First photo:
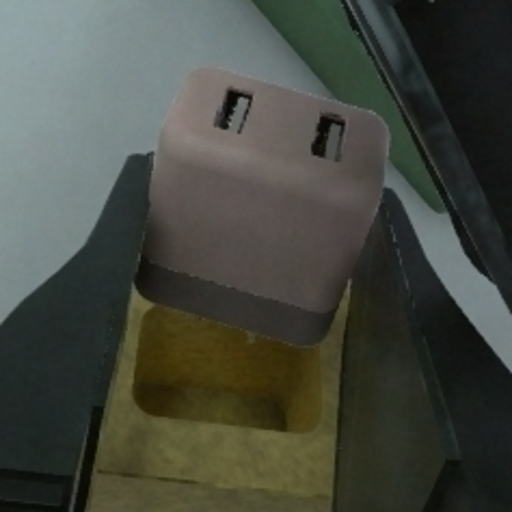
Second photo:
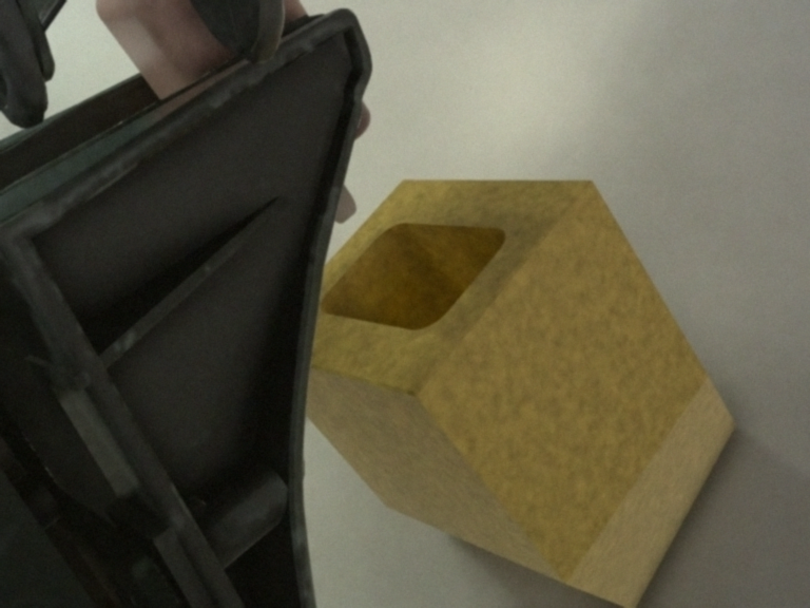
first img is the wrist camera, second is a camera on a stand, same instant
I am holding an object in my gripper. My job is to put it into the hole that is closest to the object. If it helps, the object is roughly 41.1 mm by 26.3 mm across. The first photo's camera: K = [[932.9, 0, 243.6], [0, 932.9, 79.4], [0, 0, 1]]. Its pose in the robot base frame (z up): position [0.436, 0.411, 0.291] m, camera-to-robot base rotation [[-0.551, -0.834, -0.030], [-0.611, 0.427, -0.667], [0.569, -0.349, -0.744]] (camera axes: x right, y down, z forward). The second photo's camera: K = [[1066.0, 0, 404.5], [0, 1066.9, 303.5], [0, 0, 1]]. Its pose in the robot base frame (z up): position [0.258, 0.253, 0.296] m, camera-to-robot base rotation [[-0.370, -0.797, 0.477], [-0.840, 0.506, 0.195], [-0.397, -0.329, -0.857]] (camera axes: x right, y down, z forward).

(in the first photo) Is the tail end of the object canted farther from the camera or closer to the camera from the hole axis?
Farther

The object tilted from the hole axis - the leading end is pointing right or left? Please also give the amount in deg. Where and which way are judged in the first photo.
Right, 1.1°

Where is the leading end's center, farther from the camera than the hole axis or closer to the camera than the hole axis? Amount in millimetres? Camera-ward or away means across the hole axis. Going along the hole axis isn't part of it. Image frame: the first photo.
Closer, 4 mm

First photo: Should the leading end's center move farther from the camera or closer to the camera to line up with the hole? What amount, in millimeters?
Farther, 4 mm

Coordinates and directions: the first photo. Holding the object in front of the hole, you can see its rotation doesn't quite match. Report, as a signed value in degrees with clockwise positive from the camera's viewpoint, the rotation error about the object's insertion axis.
+11.5 degrees

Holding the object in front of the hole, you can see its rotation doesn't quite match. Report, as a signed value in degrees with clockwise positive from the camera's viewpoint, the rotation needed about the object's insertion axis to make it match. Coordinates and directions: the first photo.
-11.5 degrees
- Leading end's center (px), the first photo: (223, 327)
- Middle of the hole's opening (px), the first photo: (229, 366)
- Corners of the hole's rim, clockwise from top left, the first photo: (143, 301), (318, 325), (323, 436), (129, 413)
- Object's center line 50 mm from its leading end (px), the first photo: (269, 166)
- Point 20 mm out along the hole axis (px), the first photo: (245, 318)
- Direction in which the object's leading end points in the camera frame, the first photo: [-0.19, 0.77, 0.61]
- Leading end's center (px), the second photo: (336, 213)
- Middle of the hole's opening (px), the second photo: (408, 272)
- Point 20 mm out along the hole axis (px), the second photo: (357, 203)
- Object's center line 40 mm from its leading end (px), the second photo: (226, 53)
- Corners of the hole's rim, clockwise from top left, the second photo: (390, 222), (516, 229), (429, 333), (311, 310)
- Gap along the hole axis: 20 mm
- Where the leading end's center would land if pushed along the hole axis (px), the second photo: (386, 280)
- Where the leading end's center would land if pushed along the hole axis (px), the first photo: (208, 375)

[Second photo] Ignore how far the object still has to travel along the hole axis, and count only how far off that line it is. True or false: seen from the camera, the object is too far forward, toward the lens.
False
